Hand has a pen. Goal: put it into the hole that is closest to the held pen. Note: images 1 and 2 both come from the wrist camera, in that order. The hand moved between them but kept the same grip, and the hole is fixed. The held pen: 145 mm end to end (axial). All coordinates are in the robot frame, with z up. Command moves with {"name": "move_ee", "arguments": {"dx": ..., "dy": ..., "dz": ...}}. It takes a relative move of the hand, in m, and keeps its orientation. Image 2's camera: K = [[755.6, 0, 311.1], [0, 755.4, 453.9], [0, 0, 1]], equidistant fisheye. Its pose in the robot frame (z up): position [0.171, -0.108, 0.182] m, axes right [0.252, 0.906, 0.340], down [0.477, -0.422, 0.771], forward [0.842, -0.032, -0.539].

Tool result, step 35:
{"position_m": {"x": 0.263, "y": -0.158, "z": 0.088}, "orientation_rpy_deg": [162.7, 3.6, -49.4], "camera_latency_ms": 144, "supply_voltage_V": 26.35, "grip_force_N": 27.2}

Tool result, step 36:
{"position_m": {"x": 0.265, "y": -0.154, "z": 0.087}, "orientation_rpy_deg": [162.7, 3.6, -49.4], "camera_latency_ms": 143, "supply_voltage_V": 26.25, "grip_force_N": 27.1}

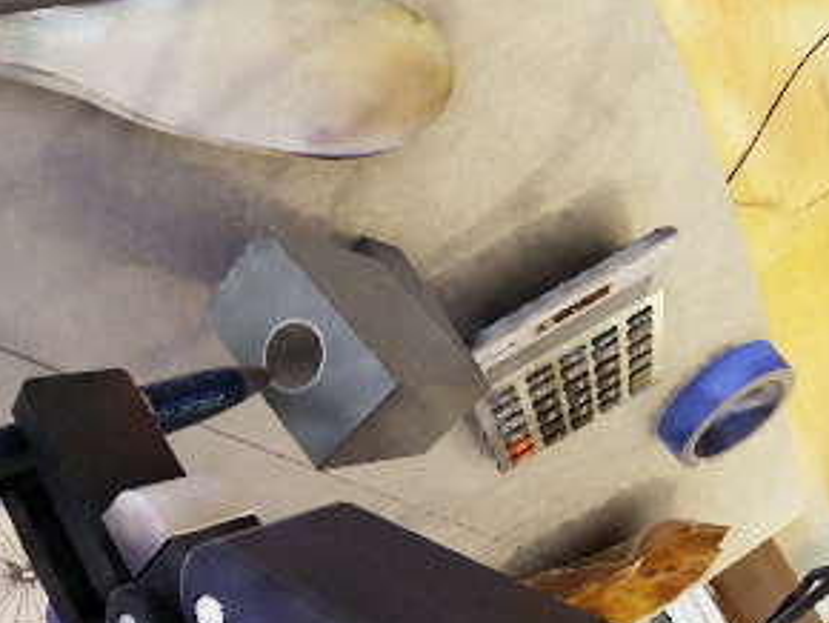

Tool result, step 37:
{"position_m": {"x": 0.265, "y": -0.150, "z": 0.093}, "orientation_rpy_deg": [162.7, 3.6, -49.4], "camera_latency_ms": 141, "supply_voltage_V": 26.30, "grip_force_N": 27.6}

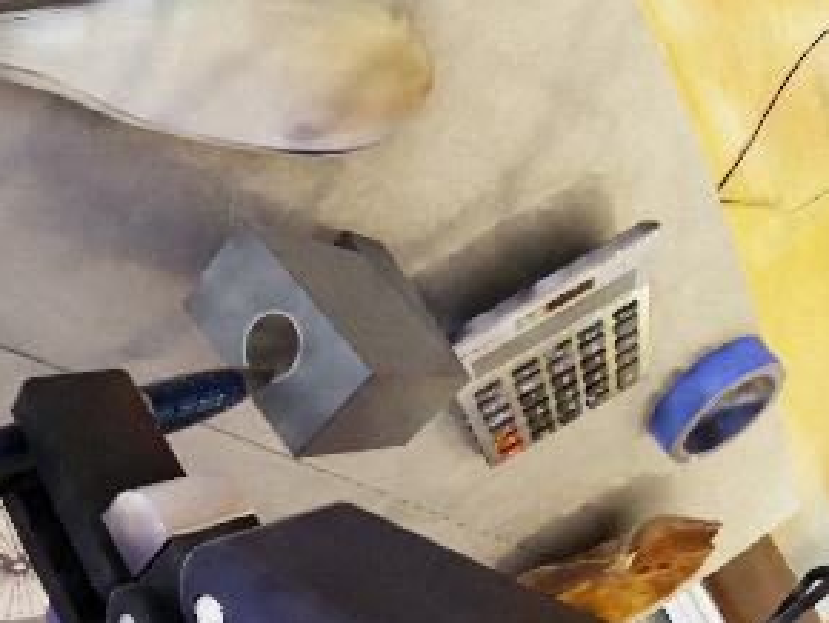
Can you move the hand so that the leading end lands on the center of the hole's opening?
{"name": "move_ee", "arguments": {"dx": 0.004, "dy": 0.003, "dz": -0.011}}
